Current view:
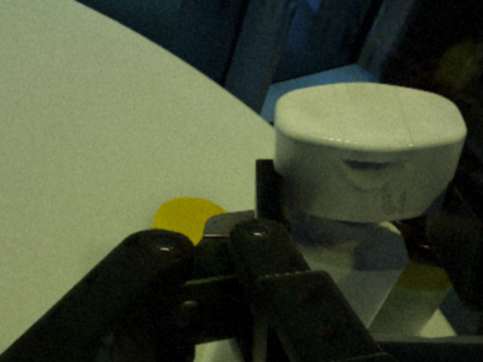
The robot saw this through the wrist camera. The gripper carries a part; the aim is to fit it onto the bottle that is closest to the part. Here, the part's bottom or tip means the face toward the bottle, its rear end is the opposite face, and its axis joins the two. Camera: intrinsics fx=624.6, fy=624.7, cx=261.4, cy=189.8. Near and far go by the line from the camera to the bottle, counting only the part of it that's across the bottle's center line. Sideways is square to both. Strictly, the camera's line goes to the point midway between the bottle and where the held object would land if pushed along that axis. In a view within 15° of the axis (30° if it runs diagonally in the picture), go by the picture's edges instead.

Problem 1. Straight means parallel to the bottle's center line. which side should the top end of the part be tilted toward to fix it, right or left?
right

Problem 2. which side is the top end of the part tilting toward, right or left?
left

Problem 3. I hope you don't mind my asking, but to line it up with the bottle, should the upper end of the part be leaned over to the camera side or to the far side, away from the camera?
Far side

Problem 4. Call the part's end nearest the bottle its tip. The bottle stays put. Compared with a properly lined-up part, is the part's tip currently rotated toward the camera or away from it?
The tip is rotated 7° away from the camera.

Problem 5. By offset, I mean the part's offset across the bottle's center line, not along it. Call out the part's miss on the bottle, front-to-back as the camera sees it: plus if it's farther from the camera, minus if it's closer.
-3 mm

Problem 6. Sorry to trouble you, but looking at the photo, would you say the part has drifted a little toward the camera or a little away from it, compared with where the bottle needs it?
toward

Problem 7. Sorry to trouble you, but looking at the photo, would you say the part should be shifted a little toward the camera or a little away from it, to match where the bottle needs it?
away
